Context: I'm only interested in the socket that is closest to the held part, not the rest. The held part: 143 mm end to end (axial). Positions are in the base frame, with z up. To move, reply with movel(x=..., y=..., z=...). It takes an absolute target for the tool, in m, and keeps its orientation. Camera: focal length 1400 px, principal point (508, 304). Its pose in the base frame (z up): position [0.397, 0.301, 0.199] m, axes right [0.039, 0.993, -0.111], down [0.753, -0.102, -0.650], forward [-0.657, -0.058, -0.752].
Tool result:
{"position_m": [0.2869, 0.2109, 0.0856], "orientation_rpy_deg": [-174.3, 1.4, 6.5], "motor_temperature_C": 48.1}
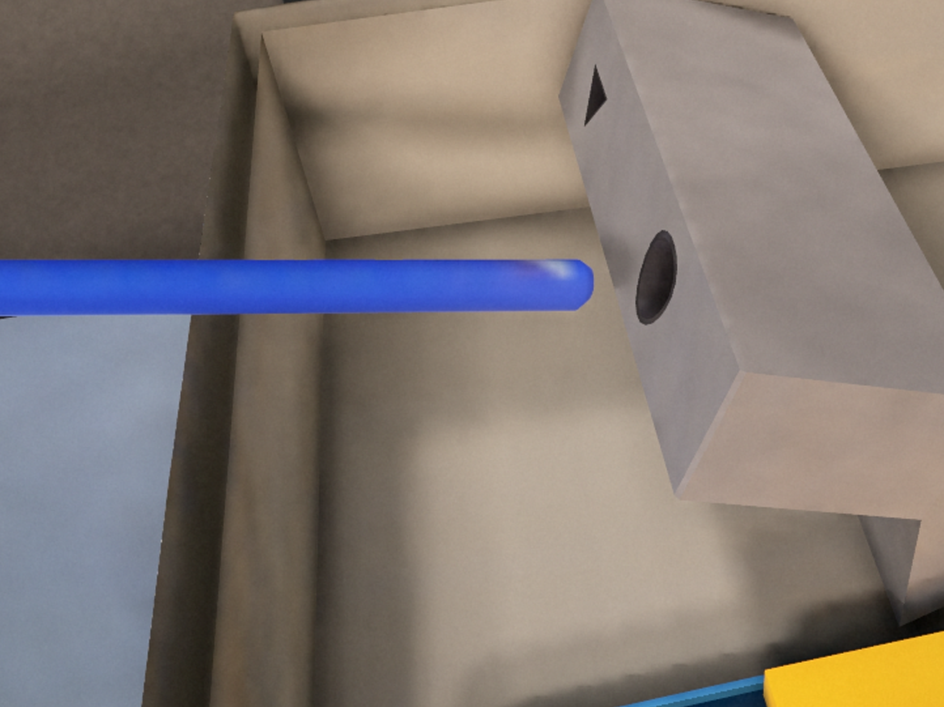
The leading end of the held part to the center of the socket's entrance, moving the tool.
movel(x=0.2825, y=0.2195, z=0.0802)
